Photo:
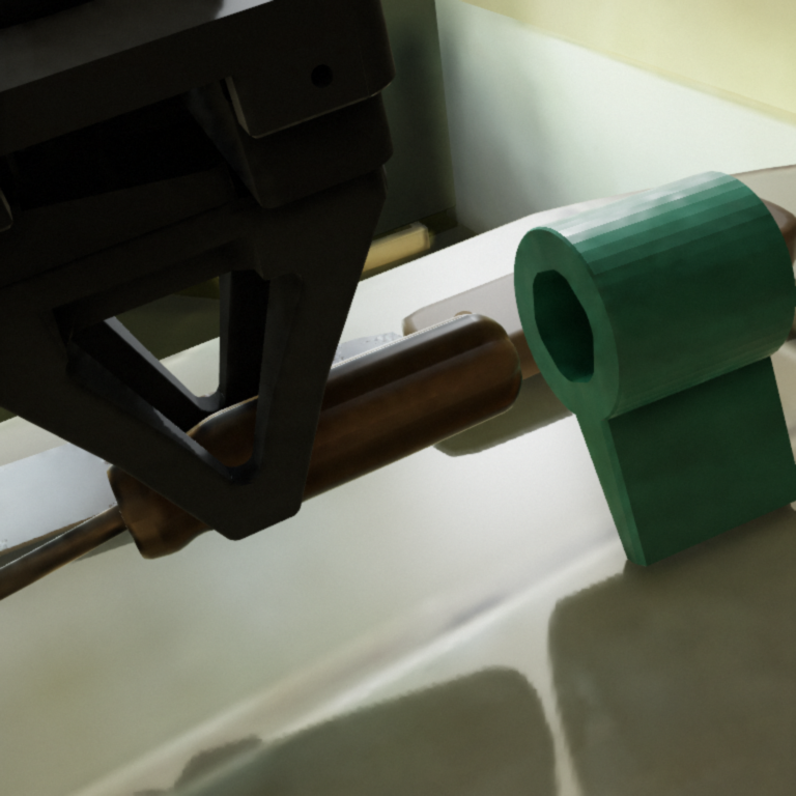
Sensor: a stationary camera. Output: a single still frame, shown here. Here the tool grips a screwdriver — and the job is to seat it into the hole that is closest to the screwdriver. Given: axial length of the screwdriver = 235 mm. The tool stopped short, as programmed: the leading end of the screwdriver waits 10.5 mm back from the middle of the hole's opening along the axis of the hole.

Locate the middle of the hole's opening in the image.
(562, 327)
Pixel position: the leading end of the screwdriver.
(510, 349)
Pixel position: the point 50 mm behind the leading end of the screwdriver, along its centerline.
(290, 451)
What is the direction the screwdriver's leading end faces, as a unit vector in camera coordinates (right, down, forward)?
[0.89, -0.41, 0.19]
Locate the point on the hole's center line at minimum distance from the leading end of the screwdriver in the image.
(517, 343)
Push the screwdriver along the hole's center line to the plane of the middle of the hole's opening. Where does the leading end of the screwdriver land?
(555, 333)
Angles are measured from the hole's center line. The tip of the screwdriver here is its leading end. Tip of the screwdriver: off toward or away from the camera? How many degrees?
Toward, 3°
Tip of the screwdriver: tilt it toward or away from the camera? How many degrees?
Away, 3°
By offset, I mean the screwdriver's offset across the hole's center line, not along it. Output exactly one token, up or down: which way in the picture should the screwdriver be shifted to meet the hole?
up
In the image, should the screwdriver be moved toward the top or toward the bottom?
Top
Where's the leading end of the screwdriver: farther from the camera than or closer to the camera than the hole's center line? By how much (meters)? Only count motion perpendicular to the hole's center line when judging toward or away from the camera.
Farther, 0.0045 m
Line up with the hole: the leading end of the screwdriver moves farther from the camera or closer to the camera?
Closer
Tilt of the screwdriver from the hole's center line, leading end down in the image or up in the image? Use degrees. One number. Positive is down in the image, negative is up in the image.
-5
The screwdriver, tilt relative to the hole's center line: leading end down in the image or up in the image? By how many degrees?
Up, 5°
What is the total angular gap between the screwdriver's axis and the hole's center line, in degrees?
6°
